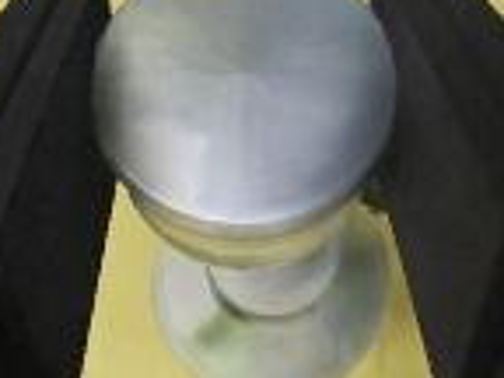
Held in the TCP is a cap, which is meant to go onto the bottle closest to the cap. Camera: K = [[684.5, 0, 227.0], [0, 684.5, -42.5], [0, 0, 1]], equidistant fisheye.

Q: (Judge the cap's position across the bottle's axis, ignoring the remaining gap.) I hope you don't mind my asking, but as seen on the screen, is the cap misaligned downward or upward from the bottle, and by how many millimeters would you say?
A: Downward, 1.9 mm

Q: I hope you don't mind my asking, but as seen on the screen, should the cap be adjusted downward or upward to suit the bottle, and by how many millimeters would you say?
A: Upward, 1.9 mm

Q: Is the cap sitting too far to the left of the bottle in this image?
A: Yes

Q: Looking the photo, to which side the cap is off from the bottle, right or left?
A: Left

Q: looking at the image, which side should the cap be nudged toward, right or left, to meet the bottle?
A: right
